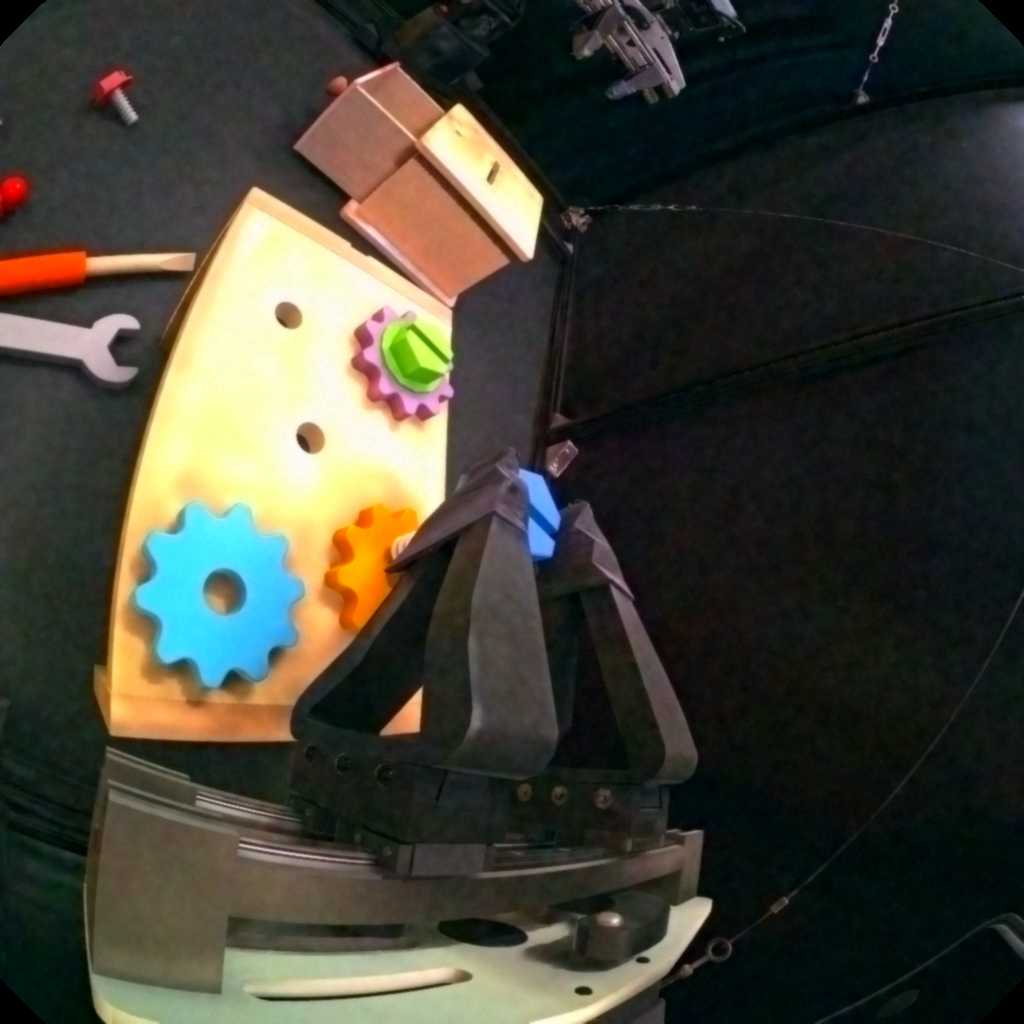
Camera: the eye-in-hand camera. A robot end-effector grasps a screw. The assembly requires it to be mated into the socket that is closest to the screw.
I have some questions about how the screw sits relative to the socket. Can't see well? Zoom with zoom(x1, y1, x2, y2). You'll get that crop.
zoom(280, 470, 430, 620)
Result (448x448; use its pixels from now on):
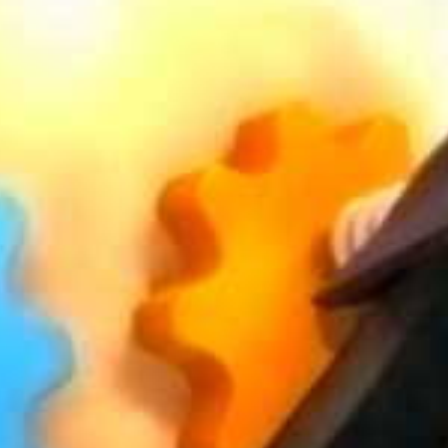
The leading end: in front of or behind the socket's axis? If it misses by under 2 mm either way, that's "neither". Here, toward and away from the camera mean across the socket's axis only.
neither
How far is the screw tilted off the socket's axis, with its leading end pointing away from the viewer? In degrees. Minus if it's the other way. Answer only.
+3
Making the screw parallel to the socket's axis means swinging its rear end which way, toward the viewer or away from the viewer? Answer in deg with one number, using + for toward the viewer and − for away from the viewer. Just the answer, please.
-3
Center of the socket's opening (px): (361, 316)
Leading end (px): (362, 243)
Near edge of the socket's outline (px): (318, 326)
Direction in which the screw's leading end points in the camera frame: [-0.75, 0.25, 0.61]
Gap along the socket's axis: 3.7 mm
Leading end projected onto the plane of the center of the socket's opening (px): (343, 248)
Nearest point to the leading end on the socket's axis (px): (380, 312)
